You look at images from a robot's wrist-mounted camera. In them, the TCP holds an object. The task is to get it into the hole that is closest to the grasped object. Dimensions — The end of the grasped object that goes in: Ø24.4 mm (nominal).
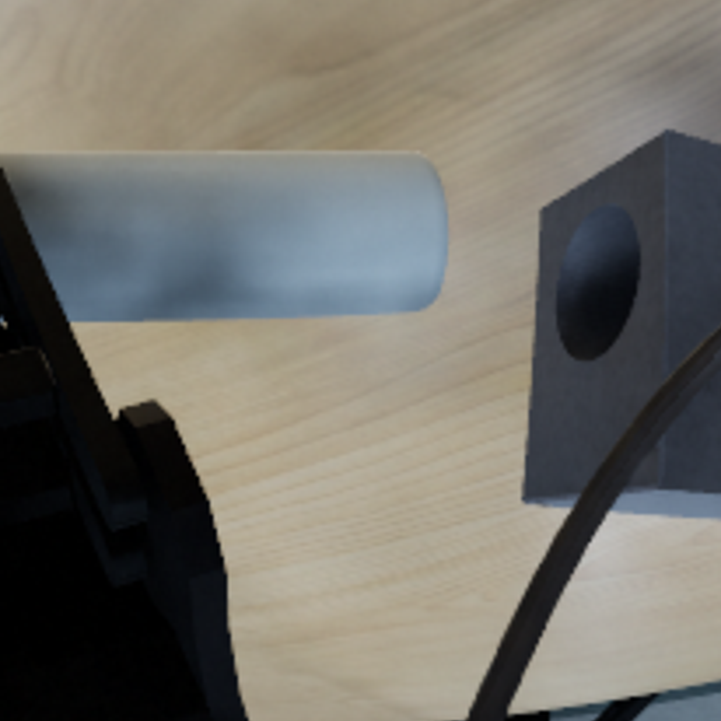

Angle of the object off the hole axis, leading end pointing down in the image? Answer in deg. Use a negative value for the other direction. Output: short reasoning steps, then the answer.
Leading end at (423, 231)
50 mm back along its center line: (86, 237)
If it were straight, that would be at (94, 157)
The difference has a component of 80.0 px down in the image
At about 7.08 px/mm, that's 80.0 / 7.08 = 11.3 mm
Its rear end leans asin(11.3 / 50) = 13° that way, so its leading end points up in the image
So: -13
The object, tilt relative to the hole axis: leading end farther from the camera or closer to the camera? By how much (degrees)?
0°
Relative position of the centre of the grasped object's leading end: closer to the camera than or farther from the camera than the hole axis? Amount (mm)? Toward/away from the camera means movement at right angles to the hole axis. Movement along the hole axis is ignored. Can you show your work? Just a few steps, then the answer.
Leading end at (423, 231), hole at (595, 282)
Gap along the axis ≈ 33.0 mm
Pushed straight in, it lands at (608, 270)
Its miss has a component of 10.3 px closer to the camera
Scale that way ≈ 3.04 px/mm
Offset = 10.3 / 3.04 = 3.4 mm
So: closer, 3.4 mm
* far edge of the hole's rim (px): (559, 274)
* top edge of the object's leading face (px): (423, 151)
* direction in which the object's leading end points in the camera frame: [0.98, 0.00, 0.22]
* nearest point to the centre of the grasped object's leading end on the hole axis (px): (412, 244)
